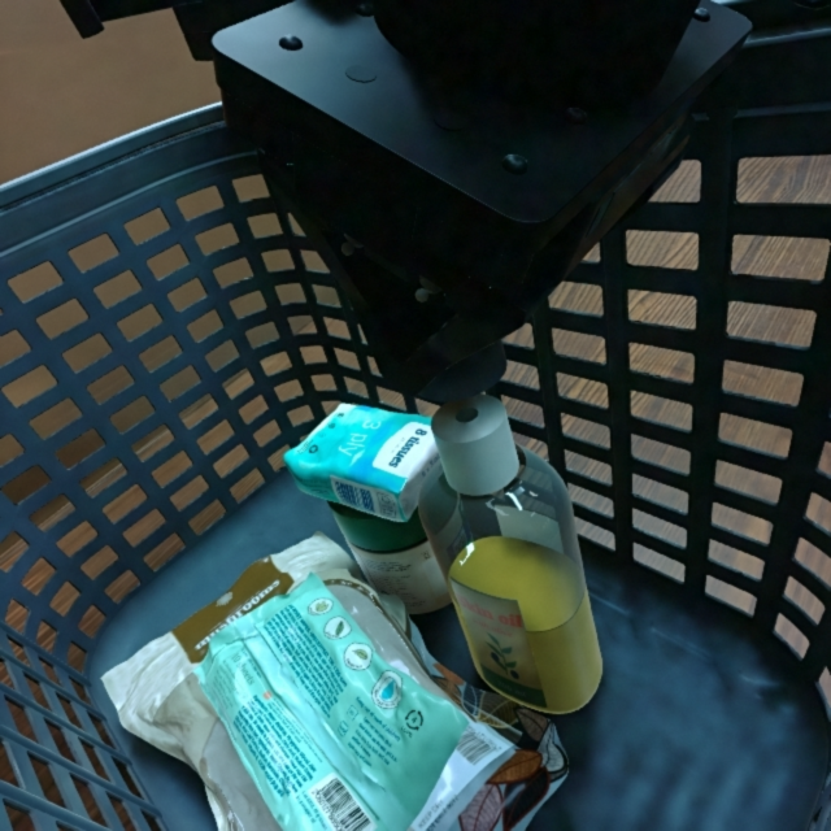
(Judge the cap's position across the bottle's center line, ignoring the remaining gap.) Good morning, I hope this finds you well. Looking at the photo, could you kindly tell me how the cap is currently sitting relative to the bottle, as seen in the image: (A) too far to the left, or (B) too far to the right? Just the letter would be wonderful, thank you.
B
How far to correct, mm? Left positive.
1.4 mm
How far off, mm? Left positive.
-1.4 mm
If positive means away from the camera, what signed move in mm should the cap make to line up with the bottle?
-4.8 mm
